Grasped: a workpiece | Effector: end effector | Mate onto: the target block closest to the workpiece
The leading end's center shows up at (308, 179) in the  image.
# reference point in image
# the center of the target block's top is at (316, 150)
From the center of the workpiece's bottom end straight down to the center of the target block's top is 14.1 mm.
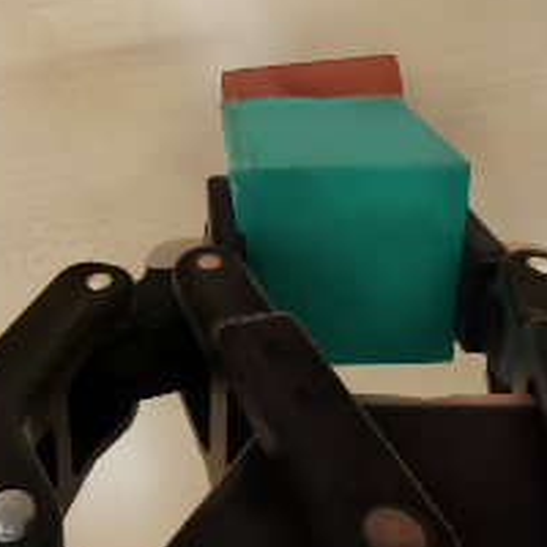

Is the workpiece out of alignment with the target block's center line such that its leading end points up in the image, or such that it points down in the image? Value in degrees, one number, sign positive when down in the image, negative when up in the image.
-16

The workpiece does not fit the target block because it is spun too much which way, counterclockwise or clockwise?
clockwise

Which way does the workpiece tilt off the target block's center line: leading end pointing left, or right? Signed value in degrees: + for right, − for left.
-6

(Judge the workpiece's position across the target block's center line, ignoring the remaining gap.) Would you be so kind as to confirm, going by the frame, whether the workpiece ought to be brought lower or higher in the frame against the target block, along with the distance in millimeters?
Higher, 6.5 mm

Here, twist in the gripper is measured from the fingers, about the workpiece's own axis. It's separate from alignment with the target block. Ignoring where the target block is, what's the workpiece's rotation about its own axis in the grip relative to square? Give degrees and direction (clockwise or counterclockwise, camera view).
2° counterclockwise

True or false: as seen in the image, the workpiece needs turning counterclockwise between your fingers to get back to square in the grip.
False
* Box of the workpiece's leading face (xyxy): [219, 92, 401, 260]
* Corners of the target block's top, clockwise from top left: (218, 69), (399, 51), (417, 233), (235, 246)
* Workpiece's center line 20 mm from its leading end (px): (323, 213)
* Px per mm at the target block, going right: 3.6
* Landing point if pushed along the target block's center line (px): (305, 173)
